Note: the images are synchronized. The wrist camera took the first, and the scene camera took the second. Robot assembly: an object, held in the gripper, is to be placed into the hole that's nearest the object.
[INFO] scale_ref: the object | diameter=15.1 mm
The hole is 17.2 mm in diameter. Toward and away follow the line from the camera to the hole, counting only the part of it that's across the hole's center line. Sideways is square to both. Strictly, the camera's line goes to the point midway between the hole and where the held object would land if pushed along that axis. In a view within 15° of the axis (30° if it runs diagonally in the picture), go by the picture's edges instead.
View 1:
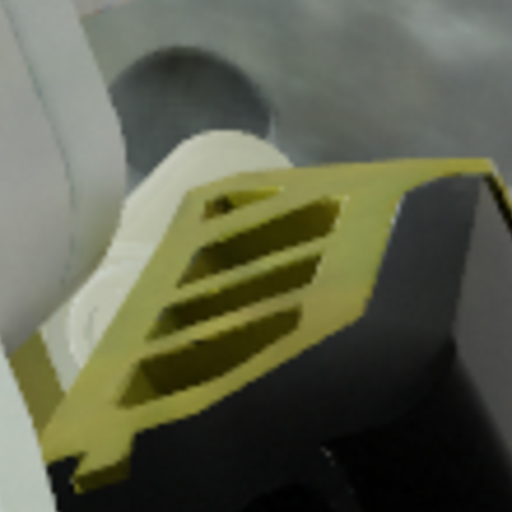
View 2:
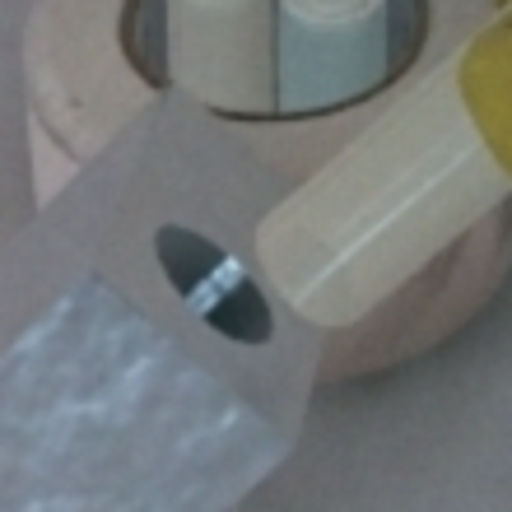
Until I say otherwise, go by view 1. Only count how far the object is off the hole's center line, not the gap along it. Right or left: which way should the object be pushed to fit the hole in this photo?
It should be pushed to the left.
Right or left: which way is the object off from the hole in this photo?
It's off to the right.
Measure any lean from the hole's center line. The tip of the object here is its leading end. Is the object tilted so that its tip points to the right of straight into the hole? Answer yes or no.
yes
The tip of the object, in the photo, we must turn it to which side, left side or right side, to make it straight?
left
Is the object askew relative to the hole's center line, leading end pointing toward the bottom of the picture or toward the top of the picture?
Up
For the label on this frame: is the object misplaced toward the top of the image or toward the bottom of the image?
Bottom
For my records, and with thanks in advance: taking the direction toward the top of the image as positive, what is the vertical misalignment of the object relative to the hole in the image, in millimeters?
-5.5 mm
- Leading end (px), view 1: [229, 212]
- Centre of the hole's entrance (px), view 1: [183, 139]
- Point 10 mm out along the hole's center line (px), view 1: [182, 156]
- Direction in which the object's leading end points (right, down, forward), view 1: [0.20, -0.23, 0.95]
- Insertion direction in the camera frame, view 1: [0.01, -0.18, 0.98]
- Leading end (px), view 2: [309, 271]
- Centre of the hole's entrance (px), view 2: [214, 284]
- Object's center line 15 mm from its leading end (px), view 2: [399, 193]
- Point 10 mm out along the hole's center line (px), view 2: [276, 226]
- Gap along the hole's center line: 7.7 mm
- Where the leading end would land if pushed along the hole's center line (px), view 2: [261, 315]
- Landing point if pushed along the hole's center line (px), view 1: [229, 198]
